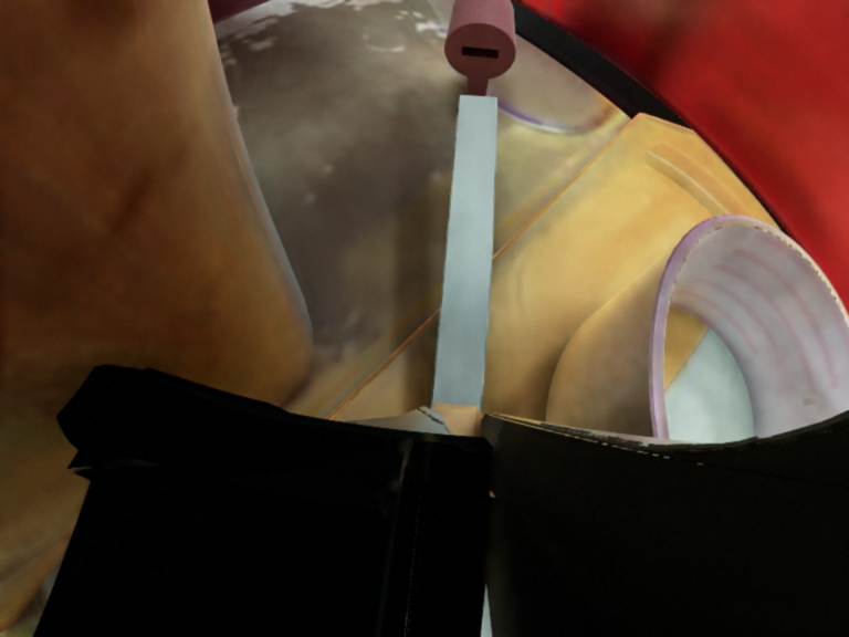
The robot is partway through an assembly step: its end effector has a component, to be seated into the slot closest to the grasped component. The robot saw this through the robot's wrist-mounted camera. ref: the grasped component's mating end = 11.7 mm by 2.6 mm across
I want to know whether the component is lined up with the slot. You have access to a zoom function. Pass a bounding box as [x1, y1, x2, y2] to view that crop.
[400, 10, 580, 190]
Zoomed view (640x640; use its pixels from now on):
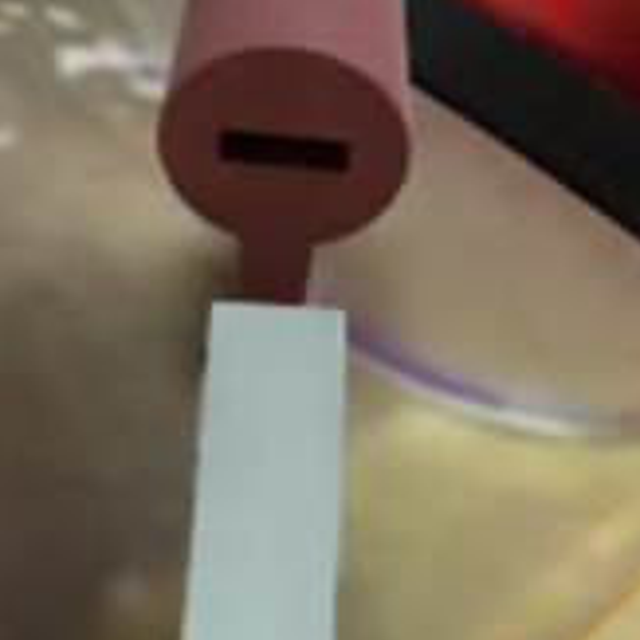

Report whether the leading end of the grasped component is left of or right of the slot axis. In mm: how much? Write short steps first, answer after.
Leading end at (276, 312), slot at (283, 151)
Gap along the axis ≈ 24.6 mm
Pushed straight in, it lands at (287, 169)
Its miss has a component of 4.9 px right
Scale that way ≈ 10.37 px/mm
Offset = 4.9 / 10.37 = 0.5 mm
Final answer: 0.5 mm right

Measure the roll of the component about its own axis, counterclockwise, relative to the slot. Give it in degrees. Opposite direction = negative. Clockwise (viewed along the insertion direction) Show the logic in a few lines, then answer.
Across its leading end, its midline runs from (208, 308) to (344, 317)
Matched to the slot, that would run from (208, 307) to (343, 318)
So it's rolled about 2° counterclockwise
Final answer: 2

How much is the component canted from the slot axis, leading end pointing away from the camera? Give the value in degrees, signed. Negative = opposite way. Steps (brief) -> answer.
If it were straight, the component would be seen about 37° from end-on
It's seen about 47° from end-on
Its tail end leans 47 - 37 = 10° farther from the camera, so its leading end points closer to the camera
Final answer: -10

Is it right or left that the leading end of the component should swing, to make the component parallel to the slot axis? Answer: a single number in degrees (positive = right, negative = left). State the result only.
1

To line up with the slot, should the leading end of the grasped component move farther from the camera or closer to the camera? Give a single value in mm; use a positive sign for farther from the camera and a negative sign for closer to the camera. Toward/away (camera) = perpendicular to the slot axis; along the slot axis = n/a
-2.1

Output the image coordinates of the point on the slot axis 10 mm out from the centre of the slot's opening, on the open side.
(279, 203)

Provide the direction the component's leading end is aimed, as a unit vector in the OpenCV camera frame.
[0.10, -0.97, 0.20]

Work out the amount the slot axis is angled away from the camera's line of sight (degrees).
31

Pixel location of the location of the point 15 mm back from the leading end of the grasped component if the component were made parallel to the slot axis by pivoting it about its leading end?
(267, 423)
